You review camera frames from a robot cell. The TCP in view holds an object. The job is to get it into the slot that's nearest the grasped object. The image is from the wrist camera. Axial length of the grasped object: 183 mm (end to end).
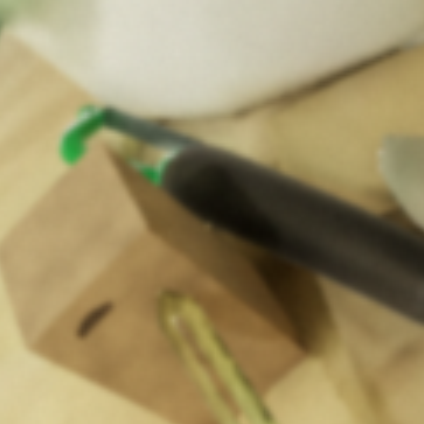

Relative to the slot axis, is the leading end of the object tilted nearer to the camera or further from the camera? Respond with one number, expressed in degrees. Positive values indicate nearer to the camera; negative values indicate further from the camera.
11
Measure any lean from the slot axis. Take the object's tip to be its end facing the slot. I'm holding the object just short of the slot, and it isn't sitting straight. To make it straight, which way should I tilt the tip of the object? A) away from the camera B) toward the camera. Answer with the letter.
A
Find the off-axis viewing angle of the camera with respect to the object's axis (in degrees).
52°
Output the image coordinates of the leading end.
[159, 291]
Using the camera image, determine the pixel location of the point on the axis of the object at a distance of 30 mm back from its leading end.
[222, 386]
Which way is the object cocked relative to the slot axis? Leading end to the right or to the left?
Left
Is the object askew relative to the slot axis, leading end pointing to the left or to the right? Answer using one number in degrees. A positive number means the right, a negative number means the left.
-4
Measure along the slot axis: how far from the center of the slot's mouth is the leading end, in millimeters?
3.5 mm
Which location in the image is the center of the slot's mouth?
[92, 319]
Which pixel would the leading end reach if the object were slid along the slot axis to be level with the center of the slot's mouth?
[155, 282]
